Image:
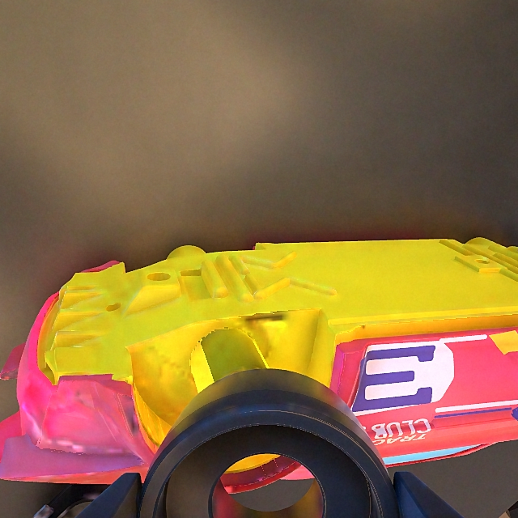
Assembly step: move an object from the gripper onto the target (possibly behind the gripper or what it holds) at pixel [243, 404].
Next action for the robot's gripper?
Swing the object's tail end 11° right and 15° away from the camera, pivoting on its leading end. Shift the object 2 mm toward the camera. Then slide it straight on.
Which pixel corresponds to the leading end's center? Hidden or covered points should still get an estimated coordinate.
(267, 465)
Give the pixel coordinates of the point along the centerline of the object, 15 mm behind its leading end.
(267, 506)
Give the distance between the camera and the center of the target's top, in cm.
14.0 cm
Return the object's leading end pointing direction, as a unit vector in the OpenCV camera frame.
[0.01, -0.14, 0.99]
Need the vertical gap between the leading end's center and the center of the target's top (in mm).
20 mm
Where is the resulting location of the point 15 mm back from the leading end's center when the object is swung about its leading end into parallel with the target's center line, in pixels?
(288, 516)
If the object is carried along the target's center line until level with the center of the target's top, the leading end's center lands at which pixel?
(245, 411)
